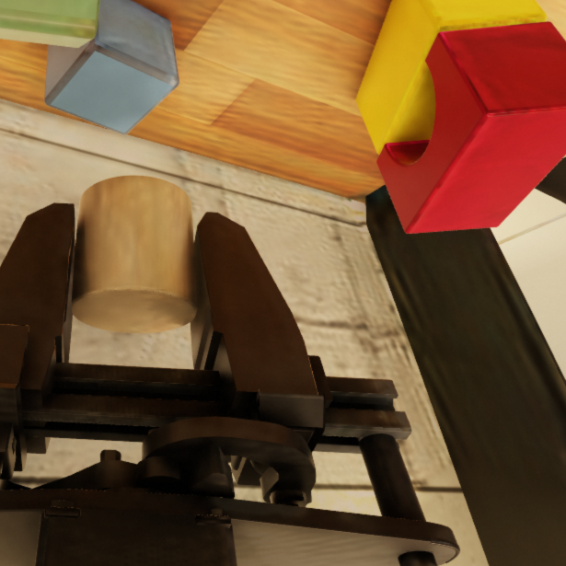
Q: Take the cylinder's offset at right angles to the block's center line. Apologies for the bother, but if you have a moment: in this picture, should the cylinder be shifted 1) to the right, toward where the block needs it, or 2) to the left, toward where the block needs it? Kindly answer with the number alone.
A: 2

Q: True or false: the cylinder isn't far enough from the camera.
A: False

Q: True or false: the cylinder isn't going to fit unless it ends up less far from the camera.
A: True

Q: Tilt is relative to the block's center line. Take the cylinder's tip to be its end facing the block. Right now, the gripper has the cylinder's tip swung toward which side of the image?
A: Right

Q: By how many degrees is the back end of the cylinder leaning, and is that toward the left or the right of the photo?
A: 4°, toward the left.

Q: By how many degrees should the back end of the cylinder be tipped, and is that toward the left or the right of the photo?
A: 4°, toward the right.
